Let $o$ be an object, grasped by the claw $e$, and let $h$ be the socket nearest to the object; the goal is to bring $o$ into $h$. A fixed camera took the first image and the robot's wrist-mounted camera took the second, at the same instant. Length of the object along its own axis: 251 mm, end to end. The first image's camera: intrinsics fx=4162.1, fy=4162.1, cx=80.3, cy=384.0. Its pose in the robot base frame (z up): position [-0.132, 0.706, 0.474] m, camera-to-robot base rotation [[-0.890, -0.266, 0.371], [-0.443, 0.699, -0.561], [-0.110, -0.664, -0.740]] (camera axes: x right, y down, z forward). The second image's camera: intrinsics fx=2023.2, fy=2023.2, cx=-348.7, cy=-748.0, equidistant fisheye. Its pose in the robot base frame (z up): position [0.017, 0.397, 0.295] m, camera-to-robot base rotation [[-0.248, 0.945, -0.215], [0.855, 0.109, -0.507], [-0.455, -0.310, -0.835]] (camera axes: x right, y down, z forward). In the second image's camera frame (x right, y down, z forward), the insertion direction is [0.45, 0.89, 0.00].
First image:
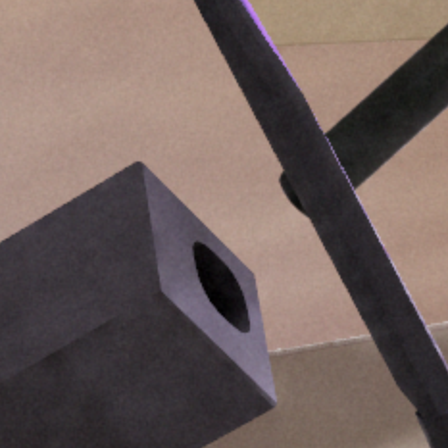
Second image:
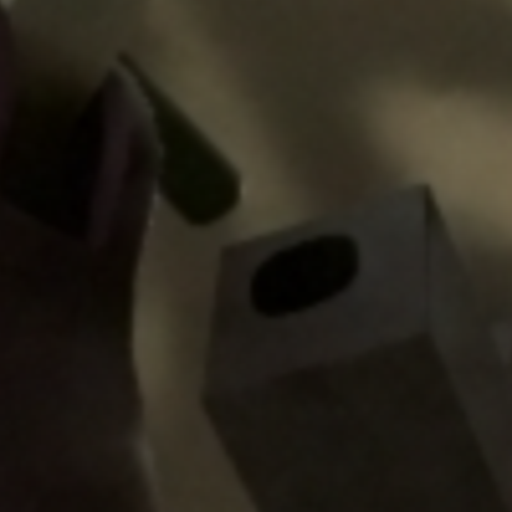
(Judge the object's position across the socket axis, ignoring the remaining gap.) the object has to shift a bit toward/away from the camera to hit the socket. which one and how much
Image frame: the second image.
away, 1 mm
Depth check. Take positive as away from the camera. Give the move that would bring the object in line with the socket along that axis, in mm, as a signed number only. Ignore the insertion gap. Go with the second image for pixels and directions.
+1
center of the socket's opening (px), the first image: (221, 287)
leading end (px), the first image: (294, 203)
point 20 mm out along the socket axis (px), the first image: (344, 217)
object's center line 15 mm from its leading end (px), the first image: (377, 129)
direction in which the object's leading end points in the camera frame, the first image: [-0.73, 0.65, 0.21]
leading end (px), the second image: (220, 205)
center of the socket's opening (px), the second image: (304, 274)
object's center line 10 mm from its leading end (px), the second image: (166, 147)
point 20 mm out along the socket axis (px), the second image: (242, 140)
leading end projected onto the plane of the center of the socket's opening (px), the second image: (266, 299)
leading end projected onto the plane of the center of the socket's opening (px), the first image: (206, 253)
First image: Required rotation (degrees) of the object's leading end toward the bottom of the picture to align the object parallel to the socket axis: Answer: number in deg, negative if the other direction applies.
-12
